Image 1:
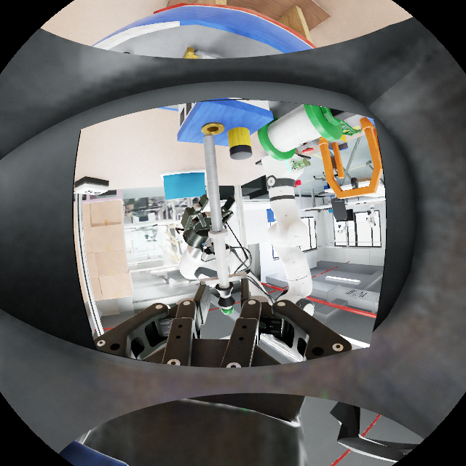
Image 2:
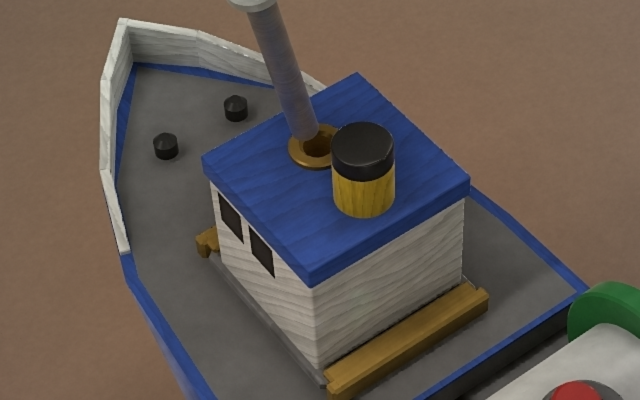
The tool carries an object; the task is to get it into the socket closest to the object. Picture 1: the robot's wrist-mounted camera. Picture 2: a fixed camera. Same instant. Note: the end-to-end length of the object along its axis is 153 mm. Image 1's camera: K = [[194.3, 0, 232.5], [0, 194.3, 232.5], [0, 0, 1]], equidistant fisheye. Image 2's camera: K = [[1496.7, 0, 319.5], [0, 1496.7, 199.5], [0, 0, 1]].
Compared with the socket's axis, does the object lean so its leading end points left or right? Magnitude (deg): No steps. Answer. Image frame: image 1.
0°
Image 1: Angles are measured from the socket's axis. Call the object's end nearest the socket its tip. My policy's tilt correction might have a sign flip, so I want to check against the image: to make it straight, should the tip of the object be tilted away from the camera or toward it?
The tip should be tilted away from the camera.
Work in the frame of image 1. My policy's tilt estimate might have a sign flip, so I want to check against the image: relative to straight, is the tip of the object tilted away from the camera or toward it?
The tip is tilted toward the camera.
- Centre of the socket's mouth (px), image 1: (212, 130)
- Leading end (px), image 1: (208, 134)
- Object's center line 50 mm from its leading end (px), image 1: (214, 201)
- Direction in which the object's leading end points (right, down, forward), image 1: [-0.08, -0.95, -0.30]
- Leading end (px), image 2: (306, 131)
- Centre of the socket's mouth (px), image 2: (317, 143)
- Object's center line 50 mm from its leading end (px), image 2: (272, 36)
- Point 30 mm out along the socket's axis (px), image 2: (312, 67)
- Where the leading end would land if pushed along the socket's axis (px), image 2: (306, 140)
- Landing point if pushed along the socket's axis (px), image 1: (208, 130)
